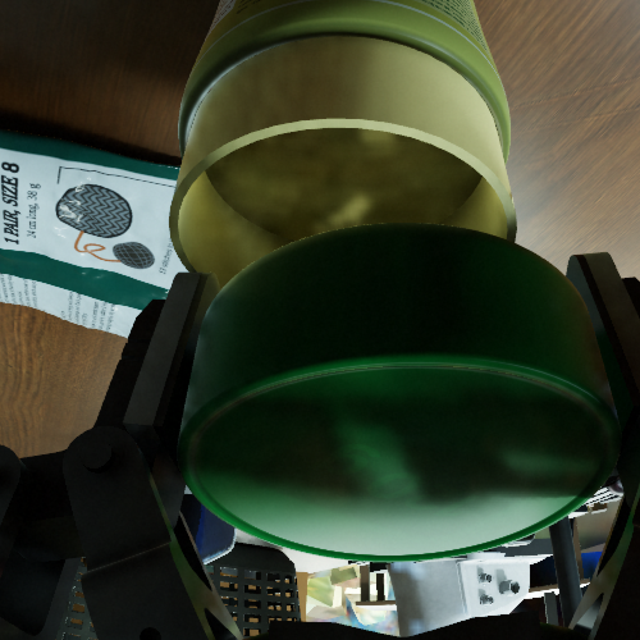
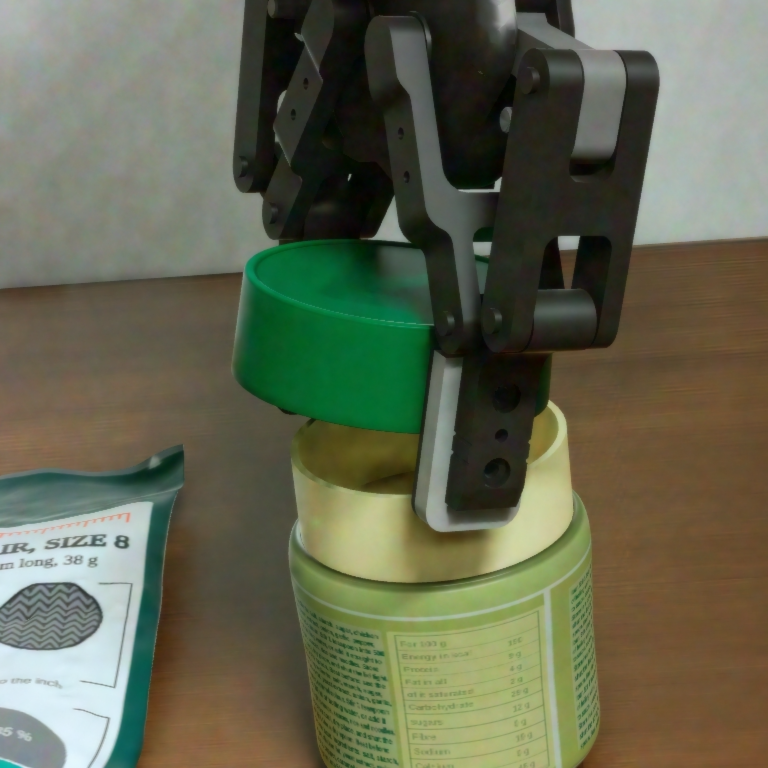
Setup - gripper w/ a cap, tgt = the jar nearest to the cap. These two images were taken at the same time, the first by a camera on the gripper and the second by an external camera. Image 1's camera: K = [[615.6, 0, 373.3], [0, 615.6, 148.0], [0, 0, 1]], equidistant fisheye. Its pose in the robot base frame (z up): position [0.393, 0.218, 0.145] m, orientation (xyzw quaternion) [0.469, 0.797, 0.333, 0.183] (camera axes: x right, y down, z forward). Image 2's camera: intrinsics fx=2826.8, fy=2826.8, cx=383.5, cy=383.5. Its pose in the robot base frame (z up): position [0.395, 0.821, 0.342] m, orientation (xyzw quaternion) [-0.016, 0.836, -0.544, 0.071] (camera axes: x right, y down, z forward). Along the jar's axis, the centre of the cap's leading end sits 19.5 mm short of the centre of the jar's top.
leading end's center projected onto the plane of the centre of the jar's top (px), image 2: x=399, y=463
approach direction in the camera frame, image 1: [-0.02, -0.70, 0.71]
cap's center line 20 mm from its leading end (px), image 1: x=400, y=476
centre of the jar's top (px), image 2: x=428, y=436
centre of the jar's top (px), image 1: x=342, y=249
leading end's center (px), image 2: x=390, y=381
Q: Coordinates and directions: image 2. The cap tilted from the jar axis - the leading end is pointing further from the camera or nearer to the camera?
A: nearer
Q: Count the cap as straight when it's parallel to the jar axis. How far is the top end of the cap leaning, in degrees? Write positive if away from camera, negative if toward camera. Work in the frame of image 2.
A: +6°
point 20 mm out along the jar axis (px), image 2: x=419, y=353
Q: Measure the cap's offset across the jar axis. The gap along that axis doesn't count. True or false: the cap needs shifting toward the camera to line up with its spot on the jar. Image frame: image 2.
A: False
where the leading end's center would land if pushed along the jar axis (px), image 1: x=392, y=282
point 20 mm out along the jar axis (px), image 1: x=341, y=351
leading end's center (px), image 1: x=396, y=375
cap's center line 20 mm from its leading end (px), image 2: x=399, y=292
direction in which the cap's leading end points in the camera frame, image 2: [-0.10, 0.95, 0.30]
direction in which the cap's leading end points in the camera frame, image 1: [0.00, -0.52, 0.85]
